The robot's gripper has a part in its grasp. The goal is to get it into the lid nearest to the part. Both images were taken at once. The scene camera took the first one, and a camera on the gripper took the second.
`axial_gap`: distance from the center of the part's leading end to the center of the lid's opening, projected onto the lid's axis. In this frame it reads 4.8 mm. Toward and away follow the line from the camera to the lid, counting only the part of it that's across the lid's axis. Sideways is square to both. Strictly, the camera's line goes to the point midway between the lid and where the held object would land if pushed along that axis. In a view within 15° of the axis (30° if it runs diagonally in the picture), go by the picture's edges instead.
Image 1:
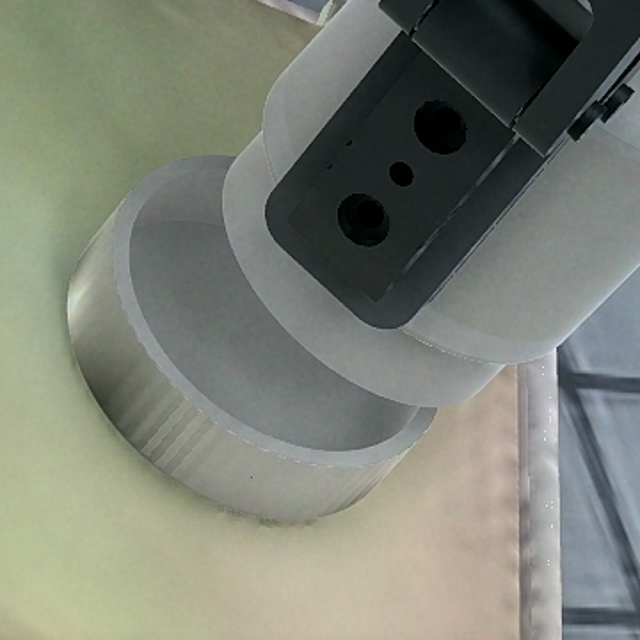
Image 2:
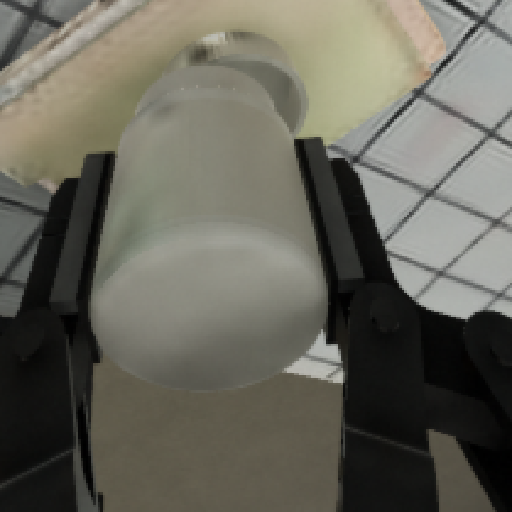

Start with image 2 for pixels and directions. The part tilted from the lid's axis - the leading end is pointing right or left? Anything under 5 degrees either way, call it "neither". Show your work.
Leading end at (205, 124)
50 mm back along its center line: (209, 302)
If it were straight, that would be at (242, 303)
The difference has a component of 31.3 px left
At about 5.01 px/mm, that's 31.3 / 5.01 = 6.2 mm
Its rear end leans asin(6.2 / 50) = 7° that way, so its leading end points right
So: Right

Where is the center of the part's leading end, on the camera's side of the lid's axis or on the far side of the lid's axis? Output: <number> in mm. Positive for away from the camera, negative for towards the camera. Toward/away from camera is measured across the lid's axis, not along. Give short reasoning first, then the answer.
Image 2: leading end at (205, 124), lid at (235, 116)
Image 1: leading end at (361, 271), lid at (281, 307)
Let g be the gap along the axis, d the offset away from image 2's camera, and s the offset to the right in image 2
s ≈ -9.1 mm
In image 2 it looks -0.5 mm out along the axis: 0.7 g + 0.71 d + 0.03 s = -0.5
In image 1 it looks 4.6 mm across the axis (right is positive): -1.0 d + 0.05 s = 4.6
Solving: g = 4.8 mm, d = -5.1 mm
So: -5.1

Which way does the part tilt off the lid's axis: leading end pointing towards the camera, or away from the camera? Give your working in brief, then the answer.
If it were straight, the part would be seen about 44° from end-on
It's seen about 42° from end-on
Its rear end leans 44 - 42 = 2° towards the camera, so its leading end points away from the camera
So: Away

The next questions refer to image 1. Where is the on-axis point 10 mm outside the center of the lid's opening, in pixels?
(321, 260)

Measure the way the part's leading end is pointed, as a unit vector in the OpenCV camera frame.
[-0.59, 0.60, 0.54]

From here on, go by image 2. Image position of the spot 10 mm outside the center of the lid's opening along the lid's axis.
(242, 141)

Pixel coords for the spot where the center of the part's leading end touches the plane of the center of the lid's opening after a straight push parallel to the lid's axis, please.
(203, 112)

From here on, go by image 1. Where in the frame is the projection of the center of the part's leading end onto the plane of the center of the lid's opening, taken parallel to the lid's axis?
(341, 293)

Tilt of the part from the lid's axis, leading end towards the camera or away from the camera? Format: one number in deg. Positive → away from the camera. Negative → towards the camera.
-7

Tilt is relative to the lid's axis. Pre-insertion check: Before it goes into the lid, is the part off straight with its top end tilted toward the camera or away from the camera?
Its top end is tilted 7° away from the camera.

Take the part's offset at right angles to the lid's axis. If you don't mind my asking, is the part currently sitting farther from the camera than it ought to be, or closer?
farther

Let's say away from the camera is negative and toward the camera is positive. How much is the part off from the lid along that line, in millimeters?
-9.4 mm
